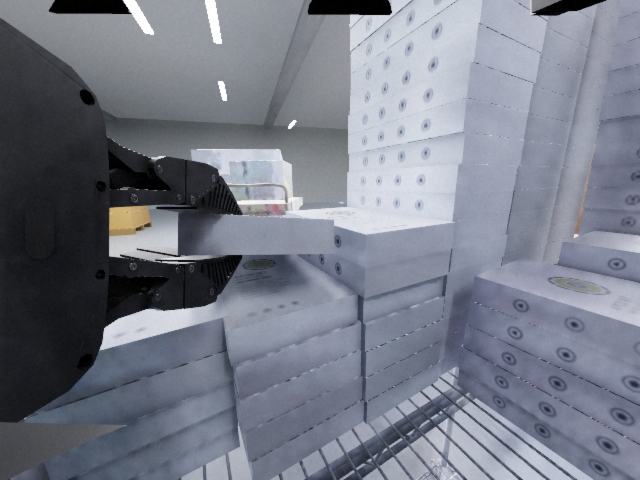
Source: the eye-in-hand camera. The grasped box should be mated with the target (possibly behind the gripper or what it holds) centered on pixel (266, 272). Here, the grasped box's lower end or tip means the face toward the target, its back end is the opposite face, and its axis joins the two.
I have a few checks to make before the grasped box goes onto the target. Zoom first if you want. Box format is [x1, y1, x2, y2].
[70, 90, 400, 420]
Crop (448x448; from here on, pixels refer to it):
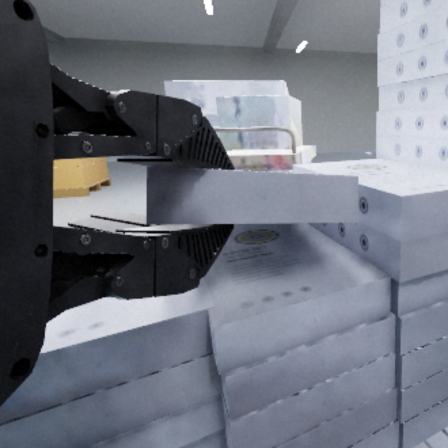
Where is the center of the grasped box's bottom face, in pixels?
(247, 215)
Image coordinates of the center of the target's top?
(267, 247)
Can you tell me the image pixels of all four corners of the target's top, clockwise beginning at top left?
(185, 228), (290, 212), (391, 276), (212, 327)
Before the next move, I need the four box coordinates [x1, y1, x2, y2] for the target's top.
[185, 212, 391, 327]
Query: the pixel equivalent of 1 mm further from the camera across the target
0.4
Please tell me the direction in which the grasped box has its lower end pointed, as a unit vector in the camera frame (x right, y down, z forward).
[-0.01, 1.00, 0.01]
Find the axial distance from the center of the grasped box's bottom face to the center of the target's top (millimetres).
27.7 mm
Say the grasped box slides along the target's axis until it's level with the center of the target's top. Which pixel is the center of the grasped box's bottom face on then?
(250, 247)
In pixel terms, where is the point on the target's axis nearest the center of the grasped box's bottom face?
(264, 215)
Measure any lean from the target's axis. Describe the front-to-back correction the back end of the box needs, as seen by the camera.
Leaning toward the camera
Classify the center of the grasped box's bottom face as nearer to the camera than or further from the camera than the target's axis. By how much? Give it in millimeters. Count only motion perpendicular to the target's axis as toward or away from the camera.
Can't tell exactly from this view: probably between 2.0 mm nearer and 12.0 mm further. A closer look or another angle would help.
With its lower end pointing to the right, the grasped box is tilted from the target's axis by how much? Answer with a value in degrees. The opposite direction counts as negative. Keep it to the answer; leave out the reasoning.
-5
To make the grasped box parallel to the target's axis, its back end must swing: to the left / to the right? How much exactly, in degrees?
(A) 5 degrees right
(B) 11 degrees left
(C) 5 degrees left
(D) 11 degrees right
C
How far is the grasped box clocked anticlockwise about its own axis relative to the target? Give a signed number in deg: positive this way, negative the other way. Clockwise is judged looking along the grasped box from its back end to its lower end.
-7
